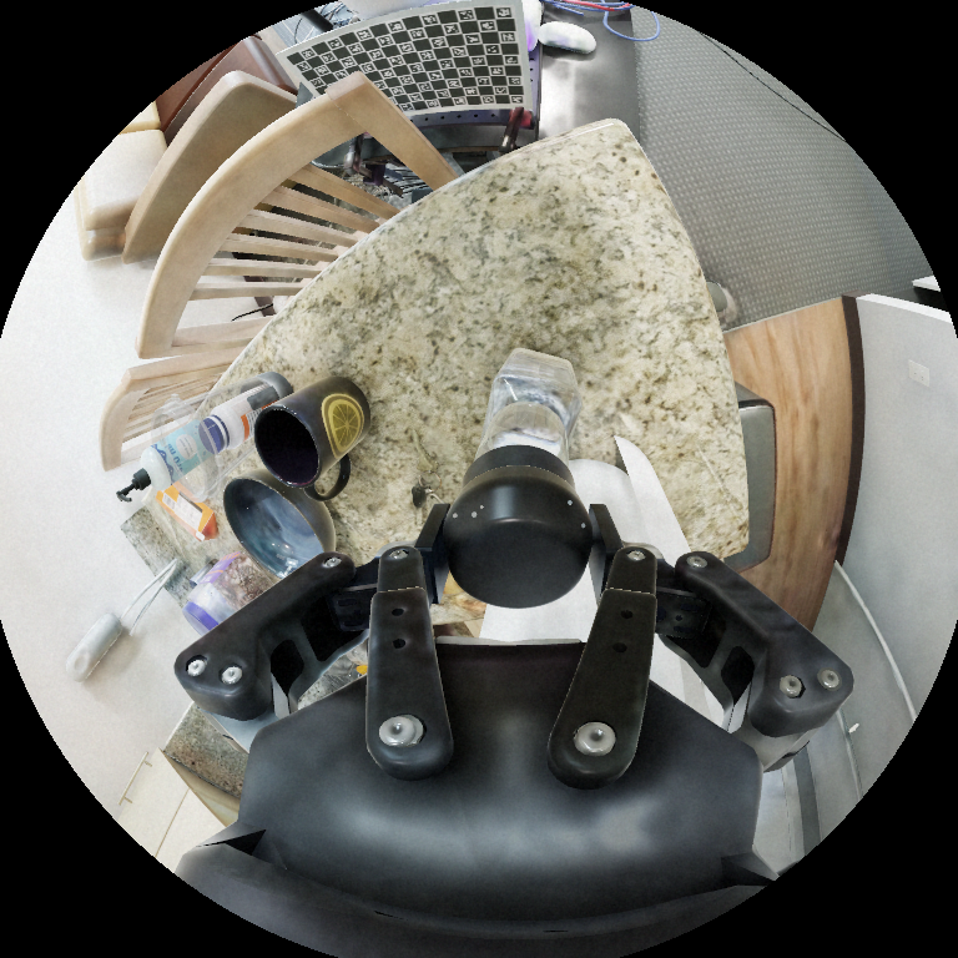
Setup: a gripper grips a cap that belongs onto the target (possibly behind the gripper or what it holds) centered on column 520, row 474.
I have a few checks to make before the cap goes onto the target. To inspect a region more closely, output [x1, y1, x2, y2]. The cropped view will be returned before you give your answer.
[420, 370, 670, 620]
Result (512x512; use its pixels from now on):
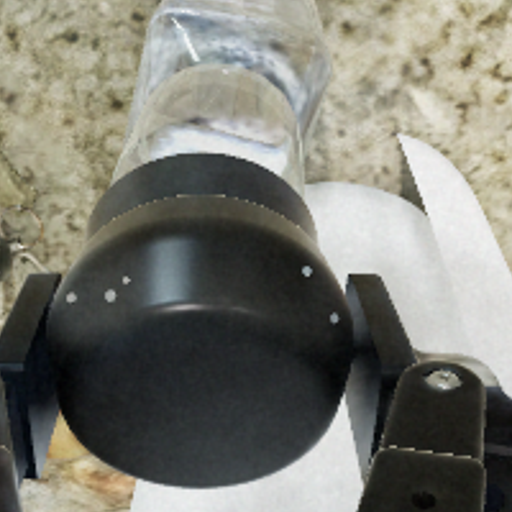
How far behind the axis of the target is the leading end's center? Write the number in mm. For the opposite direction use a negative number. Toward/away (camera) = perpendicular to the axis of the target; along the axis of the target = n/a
0.3
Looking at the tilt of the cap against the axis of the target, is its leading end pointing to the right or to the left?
left
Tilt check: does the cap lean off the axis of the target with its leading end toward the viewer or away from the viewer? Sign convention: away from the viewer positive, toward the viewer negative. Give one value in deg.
-2.8
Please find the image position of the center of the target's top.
(205, 213)
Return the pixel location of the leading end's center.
(201, 255)
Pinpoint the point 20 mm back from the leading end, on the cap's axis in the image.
(200, 322)
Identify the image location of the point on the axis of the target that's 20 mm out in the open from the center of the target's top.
(195, 263)
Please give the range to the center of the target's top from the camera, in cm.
15.6 cm
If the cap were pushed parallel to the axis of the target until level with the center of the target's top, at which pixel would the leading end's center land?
(208, 215)
